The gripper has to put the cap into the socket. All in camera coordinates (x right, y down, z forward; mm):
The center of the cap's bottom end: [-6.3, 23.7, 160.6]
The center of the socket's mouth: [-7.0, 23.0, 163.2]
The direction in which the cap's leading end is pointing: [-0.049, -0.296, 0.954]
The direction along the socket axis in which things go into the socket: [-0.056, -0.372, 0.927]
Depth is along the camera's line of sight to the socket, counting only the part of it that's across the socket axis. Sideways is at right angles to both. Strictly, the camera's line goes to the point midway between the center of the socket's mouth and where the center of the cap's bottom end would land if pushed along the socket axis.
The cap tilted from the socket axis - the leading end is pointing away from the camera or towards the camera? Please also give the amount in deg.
Away, 5°

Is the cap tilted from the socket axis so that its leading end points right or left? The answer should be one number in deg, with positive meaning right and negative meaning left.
0

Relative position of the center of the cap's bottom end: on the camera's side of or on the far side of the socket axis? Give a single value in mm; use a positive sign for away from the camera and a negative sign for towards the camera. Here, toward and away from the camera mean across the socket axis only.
-0.3

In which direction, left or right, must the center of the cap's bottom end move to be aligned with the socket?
Left
